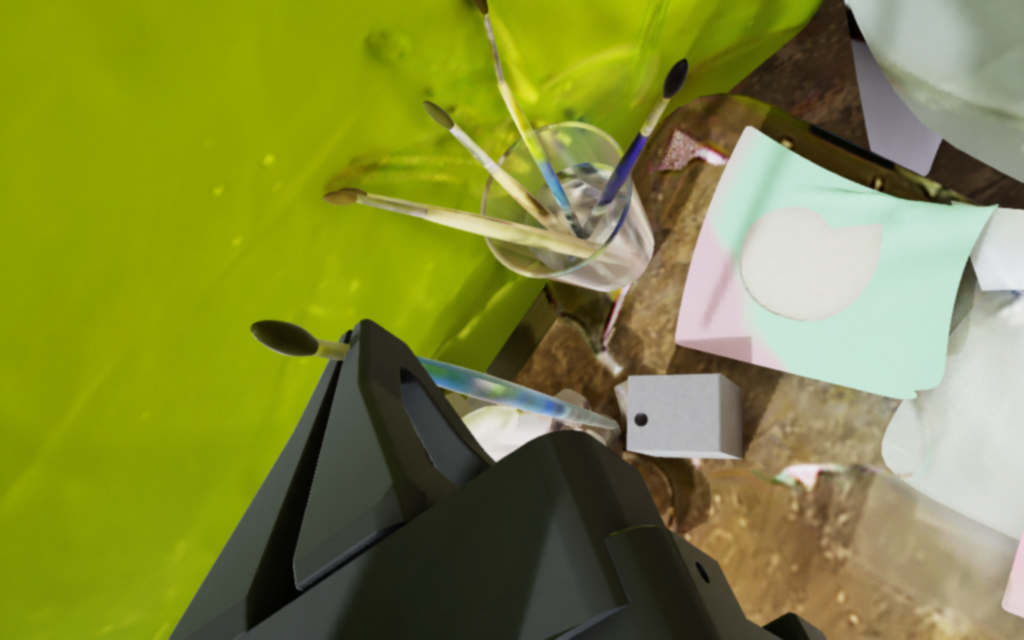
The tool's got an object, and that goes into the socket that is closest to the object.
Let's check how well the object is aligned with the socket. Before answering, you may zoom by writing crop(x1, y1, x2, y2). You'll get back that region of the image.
crop(570, 380, 670, 480)
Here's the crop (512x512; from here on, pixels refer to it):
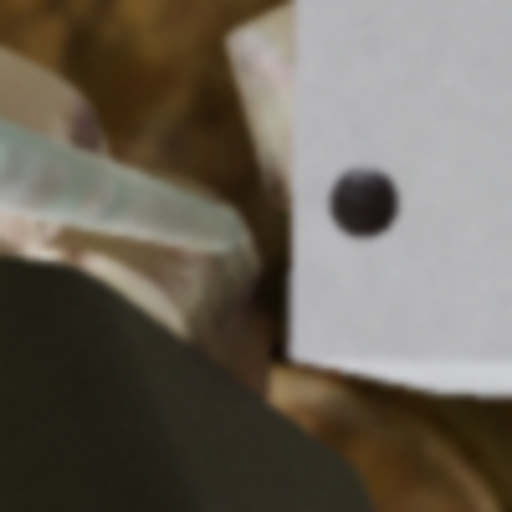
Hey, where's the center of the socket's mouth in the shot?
(363,202)
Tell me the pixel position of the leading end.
(219,230)
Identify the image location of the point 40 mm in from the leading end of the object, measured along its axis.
(29,178)
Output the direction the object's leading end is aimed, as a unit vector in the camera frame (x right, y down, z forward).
[0.44, 0.21, 0.87]
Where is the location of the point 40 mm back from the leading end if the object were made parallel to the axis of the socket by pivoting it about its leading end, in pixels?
(20,170)
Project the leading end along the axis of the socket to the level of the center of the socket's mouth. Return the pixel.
(357,271)
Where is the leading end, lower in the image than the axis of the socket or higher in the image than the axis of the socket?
lower
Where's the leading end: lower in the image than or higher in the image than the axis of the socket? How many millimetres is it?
lower, 5.7 mm
